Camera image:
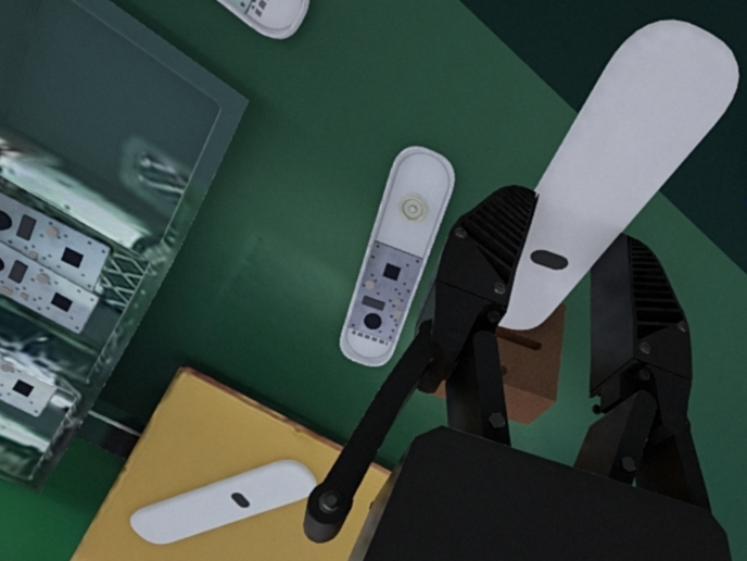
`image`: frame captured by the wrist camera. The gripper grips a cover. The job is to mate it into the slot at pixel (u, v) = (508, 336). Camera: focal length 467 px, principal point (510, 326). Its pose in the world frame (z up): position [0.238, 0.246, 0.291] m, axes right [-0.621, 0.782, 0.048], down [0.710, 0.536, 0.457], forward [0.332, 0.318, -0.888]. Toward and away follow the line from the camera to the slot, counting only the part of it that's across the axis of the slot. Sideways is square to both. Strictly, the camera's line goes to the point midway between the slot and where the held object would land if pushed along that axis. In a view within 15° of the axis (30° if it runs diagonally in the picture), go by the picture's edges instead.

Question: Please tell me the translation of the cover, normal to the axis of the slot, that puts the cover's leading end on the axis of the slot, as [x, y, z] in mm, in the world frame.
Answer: [-0.5, 7.0, 2.4]
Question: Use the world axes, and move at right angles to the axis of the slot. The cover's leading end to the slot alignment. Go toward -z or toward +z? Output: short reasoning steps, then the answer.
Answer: Move to the right ≈ 7.4 mm, along [-0.08, 0.95, 0.30]
Move away from the viewer ≈ -0.1 mm, along [-0.53, 0.22, -0.82]
z: 7.4 × 0.3 + -0.1 × -0.82 = 2.3 mm
=> +z
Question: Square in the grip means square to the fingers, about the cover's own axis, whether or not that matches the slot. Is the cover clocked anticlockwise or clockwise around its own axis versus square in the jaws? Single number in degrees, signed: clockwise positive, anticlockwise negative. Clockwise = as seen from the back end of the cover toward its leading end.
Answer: -6
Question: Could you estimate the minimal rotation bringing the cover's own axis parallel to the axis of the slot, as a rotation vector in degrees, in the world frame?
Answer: [0, 0, 0]
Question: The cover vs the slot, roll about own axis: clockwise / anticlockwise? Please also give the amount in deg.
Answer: anticlockwise, 5°
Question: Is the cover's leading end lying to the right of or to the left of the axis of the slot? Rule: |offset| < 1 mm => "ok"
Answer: left
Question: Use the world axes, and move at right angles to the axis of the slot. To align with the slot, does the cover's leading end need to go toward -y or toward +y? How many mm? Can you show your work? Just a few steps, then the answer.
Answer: Move to the right ≈ 7.4 mm, along [-0.08, 0.95, 0.30]
Move away from the viewer ≈ -0.1 mm, along [-0.53, 0.22, -0.82]
y: 7.4 × 0.95 + -0.1 × 0.22 = 7.0 mm
=> +y, 7.0 mm
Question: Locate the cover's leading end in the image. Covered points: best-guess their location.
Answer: (499, 323)
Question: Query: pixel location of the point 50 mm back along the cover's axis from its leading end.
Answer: (540, 267)
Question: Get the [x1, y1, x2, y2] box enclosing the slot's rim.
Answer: [474, 319, 542, 350]
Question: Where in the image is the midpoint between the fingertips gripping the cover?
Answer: (568, 226)
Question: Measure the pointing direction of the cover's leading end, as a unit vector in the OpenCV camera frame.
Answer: [-0.38, 0.49, 0.79]
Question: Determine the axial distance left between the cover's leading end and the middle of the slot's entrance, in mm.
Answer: 3.9 mm
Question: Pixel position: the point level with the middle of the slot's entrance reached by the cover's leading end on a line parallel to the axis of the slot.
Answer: (497, 327)
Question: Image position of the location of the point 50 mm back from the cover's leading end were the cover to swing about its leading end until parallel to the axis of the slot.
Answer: (540, 266)
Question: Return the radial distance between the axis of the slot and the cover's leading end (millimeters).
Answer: 7.4 mm
